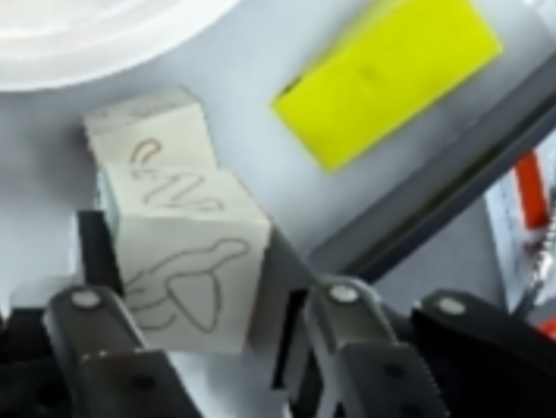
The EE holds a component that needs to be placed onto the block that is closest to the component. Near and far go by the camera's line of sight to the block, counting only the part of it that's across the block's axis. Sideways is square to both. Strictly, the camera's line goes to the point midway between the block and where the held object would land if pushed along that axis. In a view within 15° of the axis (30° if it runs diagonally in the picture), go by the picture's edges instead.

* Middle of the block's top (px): (160, 173)
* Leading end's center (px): (158, 227)
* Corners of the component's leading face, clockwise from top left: (100, 161), (233, 170), (211, 288), (84, 282)
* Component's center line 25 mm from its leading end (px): (180, 278)
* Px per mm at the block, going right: 3.9
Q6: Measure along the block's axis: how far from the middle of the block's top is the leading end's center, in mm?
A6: Can't tell exactly at this size: probably 13 to 35 mm. A closer look would help.
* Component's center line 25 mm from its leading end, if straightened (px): (178, 268)
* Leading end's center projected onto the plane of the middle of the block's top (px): (143, 196)
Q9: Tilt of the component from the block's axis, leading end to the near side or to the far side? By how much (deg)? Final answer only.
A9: Near side, 5°
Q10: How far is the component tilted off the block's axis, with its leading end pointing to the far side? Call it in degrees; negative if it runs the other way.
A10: -5
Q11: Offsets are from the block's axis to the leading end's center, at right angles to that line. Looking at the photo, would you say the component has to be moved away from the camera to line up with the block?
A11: No
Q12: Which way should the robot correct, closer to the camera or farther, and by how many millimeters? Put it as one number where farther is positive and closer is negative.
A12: -3.2 mm
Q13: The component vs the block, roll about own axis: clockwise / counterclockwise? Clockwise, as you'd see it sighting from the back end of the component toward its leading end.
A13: Clockwise
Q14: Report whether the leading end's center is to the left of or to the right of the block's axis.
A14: Left
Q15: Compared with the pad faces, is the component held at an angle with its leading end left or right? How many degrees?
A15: Left, 1°
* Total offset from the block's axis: 7.4 mm
